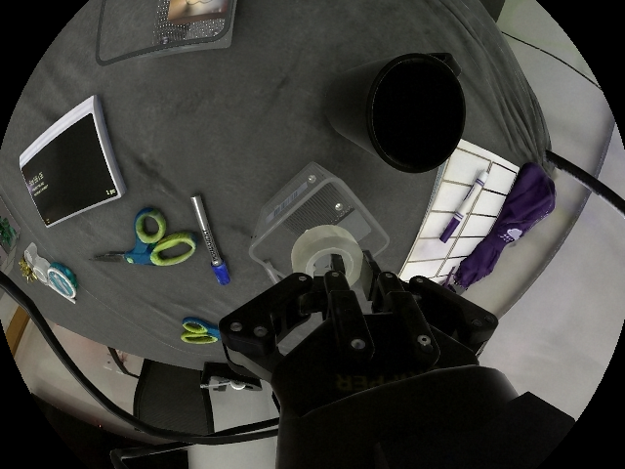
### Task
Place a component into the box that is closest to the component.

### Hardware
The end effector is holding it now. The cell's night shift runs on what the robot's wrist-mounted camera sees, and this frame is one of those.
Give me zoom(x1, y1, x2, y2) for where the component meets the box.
zoom(190, 100, 490, 400)
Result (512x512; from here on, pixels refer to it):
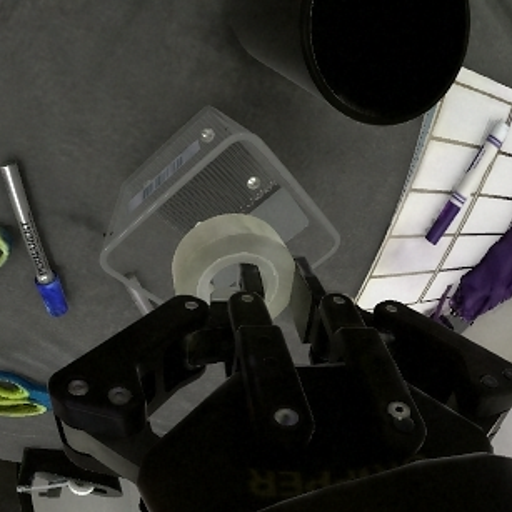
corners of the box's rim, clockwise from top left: (99, 262), (244, 132), (340, 244), (218, 334)
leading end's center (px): (232, 264)
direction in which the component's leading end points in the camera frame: [-0.14, -0.45, 0.88]
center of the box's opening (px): (229, 253)
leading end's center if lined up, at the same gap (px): (238, 279)
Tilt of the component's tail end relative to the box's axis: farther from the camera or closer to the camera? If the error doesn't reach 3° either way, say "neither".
closer
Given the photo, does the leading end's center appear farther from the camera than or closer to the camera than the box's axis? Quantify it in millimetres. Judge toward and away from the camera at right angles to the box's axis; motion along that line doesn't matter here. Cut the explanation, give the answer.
11.0 mm closer
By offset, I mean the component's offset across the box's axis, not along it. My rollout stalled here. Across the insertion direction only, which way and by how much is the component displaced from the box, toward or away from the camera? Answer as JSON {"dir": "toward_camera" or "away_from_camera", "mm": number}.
{"dir": "toward_camera", "mm": 11.0}
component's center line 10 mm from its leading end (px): (236, 276)
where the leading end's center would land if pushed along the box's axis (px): (222, 238)
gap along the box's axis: 19.7 mm
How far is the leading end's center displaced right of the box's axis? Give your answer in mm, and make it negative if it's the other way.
-0.6
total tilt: 10°
